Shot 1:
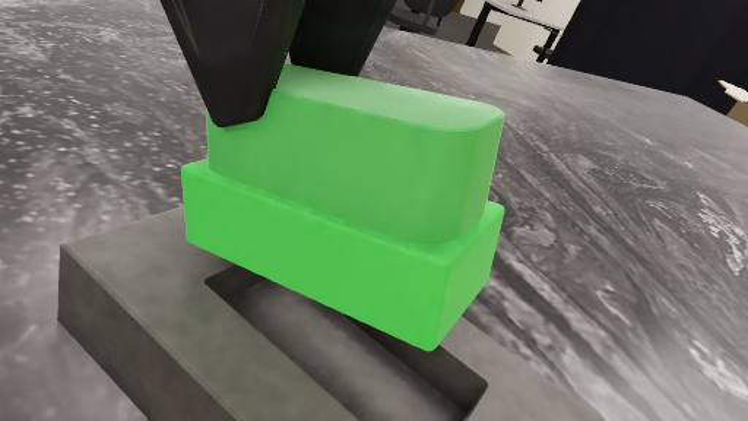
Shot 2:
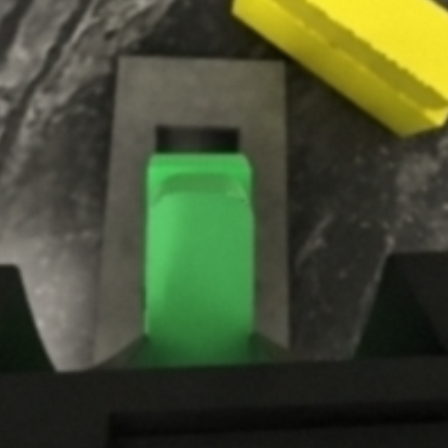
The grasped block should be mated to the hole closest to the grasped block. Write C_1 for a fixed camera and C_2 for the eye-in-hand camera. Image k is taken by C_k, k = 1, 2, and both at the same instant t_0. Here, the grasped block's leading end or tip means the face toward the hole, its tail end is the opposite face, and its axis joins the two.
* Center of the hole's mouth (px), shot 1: [349, 333]
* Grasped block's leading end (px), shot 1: [335, 260]
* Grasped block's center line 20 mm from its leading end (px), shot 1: [341, 177]
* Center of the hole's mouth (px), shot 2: [194, 214]
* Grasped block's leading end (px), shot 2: [197, 248]
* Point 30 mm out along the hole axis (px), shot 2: [194, 218]
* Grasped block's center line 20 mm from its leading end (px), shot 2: [198, 274]
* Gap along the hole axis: 16.5 mm
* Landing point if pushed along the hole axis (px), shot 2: [197, 243]
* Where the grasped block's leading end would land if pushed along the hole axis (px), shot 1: [314, 310]

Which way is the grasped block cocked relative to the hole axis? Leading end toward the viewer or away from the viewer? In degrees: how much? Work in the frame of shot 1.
Toward, 4°

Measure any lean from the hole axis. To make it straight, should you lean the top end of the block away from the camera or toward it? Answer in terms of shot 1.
toward

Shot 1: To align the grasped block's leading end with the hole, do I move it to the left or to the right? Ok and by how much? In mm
Right, 9.8 mm

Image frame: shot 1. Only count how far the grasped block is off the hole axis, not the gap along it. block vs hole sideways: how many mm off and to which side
9.8 mm, left

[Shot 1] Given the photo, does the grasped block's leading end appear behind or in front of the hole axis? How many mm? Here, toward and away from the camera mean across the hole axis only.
Behind, 2.5 mm

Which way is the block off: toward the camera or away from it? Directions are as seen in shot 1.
Away from the camera, 2.5 mm.

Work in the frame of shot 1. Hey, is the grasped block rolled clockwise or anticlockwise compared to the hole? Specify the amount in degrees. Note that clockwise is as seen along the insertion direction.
Anticlockwise, 2°

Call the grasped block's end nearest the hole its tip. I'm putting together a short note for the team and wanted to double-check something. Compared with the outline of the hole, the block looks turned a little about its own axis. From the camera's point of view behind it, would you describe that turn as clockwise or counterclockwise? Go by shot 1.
Counterclockwise
